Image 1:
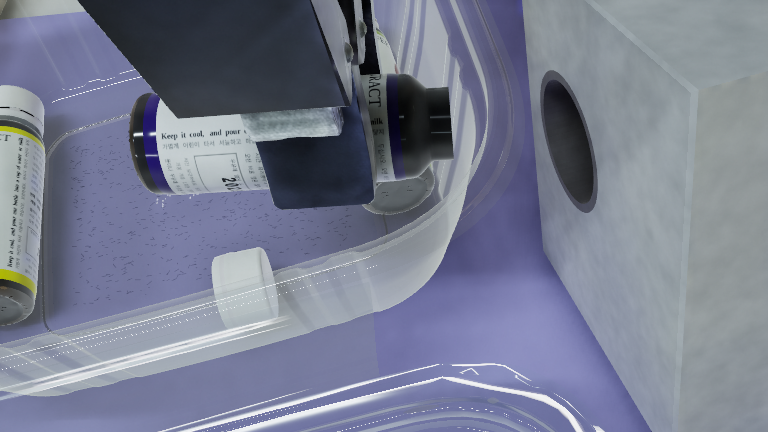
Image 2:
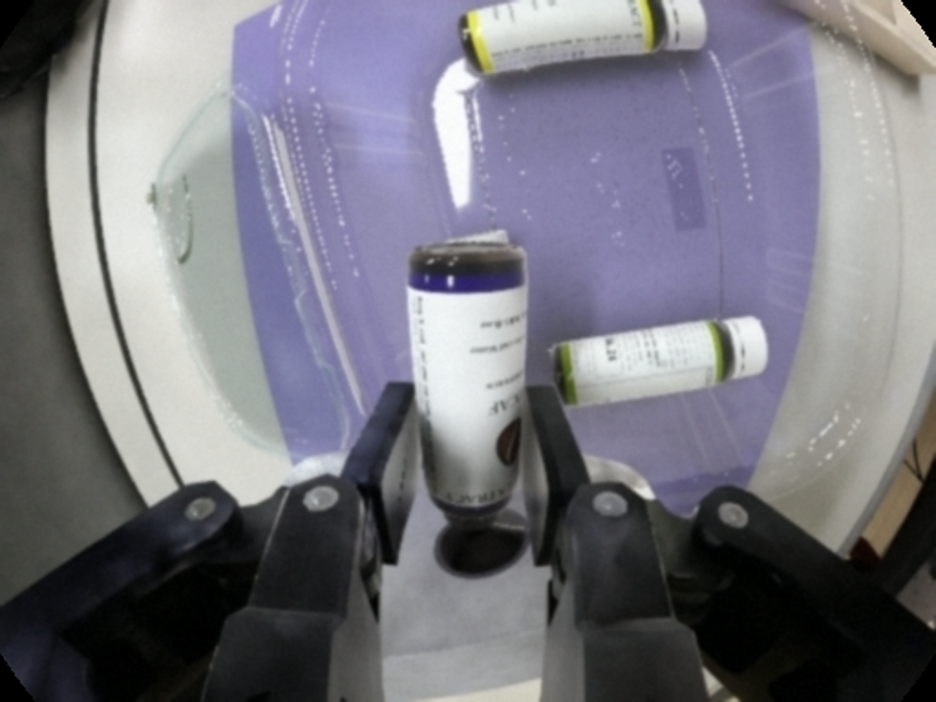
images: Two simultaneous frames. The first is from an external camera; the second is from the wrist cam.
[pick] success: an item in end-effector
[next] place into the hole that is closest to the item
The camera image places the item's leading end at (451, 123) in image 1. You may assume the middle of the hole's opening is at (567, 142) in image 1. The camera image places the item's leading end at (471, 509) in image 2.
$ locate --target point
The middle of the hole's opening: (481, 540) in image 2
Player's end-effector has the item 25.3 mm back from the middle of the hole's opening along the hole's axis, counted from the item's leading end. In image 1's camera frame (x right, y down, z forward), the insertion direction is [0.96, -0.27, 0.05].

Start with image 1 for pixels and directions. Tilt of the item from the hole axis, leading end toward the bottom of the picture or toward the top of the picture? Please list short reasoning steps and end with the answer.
Leading end at (451, 123)
50 mm back along its center line: (230, 139)
If it were straight, that would be at (231, 183)
The difference has a component of 45.4 px toward the top of the picture
At about 4.54 px/mm, that's 45.4 / 4.54 = 10.0 mm
Its rear end leans asin(10.0 / 50) = 12° that way, so its leading end points toward the bottom of the picture
So: down
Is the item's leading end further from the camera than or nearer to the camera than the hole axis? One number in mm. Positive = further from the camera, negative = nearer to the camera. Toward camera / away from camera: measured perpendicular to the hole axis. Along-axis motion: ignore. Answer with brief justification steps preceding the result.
Image 1: leading end at (451, 123), hole at (567, 142)
Image 2: leading end at (471, 509), hole at (481, 540)
Let g be the gap along the axis, d the offset away from image 1's camera, and s the offset downward in image 1
s ≈ -11.0 mm
In image 1 it looks 22.8 mm out along the axis: 0.96 g + 0.29 d + 0.01 s = 22.8
In image 2 it looks 0.5 mm across the axis (right is positive): 0.9 d - 0.44 s = 0.5
Solving: g = 25.3 mm, d = -4.8 mm
So: -4.8
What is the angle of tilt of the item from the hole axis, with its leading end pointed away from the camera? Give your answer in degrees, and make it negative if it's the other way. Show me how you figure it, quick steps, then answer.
If it were straight, the item would be seen about 81° from end-on
It's seen about 89° from end-on
Its rear end leans 89 - 81 = 8° further from the camera, so its leading end points nearer to the camera
So: -8
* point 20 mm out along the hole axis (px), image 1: (483, 165)
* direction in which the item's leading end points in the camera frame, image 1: [0.99, -0.06, -0.08]
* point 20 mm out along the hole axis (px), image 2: (465, 498)
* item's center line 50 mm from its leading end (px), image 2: (467, 339)
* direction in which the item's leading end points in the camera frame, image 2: [0.02, 0.92, 0.39]
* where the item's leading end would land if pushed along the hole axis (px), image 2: (492, 563)
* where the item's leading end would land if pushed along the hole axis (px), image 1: (561, 93)
